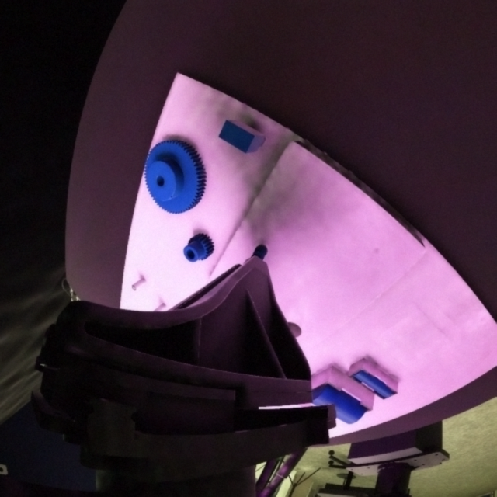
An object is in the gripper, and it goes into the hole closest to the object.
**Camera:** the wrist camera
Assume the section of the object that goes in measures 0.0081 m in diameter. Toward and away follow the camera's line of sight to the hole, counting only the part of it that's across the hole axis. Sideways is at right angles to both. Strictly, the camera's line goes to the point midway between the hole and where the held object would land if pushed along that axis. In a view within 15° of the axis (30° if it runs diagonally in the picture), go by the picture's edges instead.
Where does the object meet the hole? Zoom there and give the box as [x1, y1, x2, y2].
[230, 190, 330, 290]
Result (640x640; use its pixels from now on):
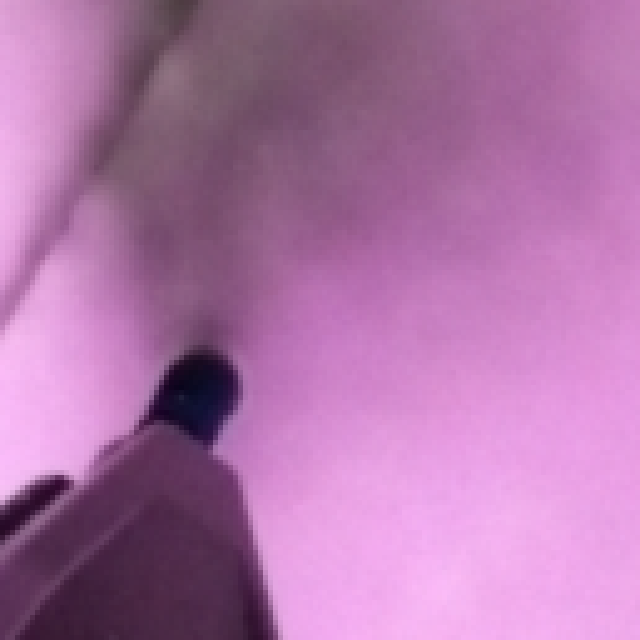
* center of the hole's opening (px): (203, 384)
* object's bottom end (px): (200, 385)
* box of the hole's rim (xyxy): [166, 347, 240, 420]
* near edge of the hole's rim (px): (226, 359)
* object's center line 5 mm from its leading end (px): (189, 409)
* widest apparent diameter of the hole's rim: 81 px
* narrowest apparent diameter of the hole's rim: 66 px
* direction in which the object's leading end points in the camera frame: [0.29, -0.49, 0.83]
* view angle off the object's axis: 33°
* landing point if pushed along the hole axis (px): (203, 382)
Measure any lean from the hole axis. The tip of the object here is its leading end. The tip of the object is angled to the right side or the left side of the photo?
It is angled to the left side.
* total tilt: 9°
